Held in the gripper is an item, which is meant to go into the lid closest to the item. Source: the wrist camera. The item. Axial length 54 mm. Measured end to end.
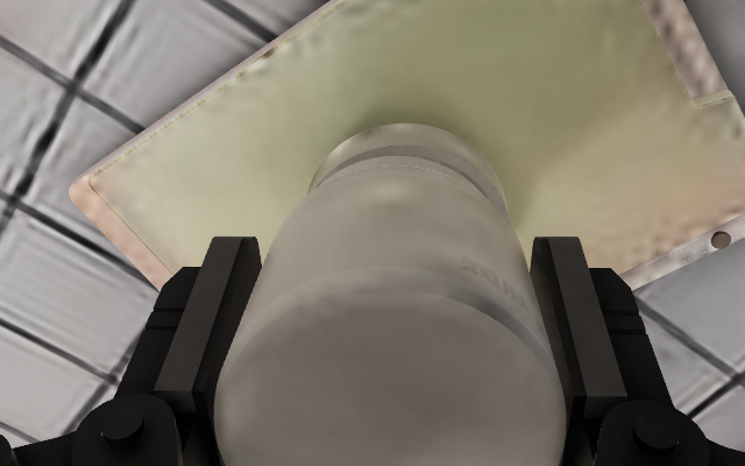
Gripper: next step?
Tilt the item's tail end 5° away from the camera, pivoting on its leading end. Shift the item 1.5 mm right and 7.2 mm away from the camera. Then guide it straight in.

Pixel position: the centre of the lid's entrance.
(404, 243)

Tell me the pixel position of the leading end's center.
(397, 256)

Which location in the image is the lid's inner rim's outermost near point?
(406, 154)

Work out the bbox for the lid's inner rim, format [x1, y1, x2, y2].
[309, 155, 501, 320]

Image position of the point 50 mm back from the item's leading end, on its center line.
(388, 422)

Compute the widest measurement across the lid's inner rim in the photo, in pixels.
192 px

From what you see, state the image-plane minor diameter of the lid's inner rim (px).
165 px

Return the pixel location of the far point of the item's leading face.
(395, 346)

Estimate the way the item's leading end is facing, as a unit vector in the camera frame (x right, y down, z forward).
[0.05, -0.42, 0.90]

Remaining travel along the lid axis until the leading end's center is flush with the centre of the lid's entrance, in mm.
17.2 mm

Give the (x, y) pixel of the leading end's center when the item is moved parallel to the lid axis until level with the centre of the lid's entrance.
(398, 214)

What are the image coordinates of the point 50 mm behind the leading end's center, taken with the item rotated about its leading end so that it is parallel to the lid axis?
(392, 446)

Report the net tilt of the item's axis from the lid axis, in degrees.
5°
